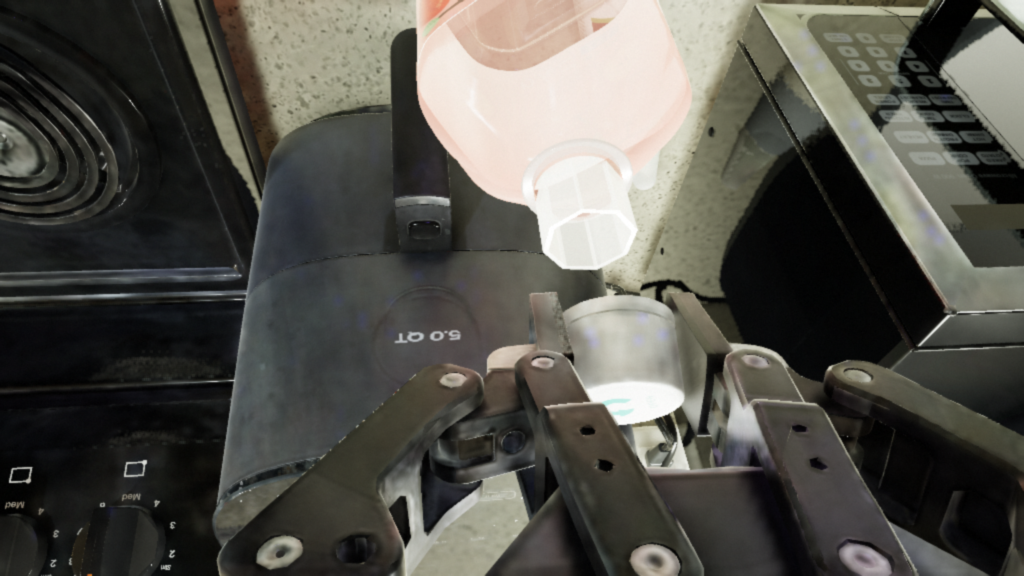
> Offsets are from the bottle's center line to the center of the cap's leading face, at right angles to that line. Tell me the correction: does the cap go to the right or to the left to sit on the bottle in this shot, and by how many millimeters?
To the left, 1.3 millimeters

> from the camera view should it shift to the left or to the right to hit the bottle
to the left

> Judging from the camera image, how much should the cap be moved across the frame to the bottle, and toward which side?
1.3 mm toward the left

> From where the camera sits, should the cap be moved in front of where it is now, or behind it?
in front

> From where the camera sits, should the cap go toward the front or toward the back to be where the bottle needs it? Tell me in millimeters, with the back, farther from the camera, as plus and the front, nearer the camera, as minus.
-10.2 mm

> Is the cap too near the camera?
No

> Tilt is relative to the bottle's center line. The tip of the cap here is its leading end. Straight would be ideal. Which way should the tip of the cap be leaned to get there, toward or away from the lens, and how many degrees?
Away from the lens, 5°

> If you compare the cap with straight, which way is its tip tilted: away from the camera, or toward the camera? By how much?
Toward the camera, 5 degrees

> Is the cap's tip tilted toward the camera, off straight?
Yes.

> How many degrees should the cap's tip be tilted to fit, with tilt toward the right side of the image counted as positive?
-6°
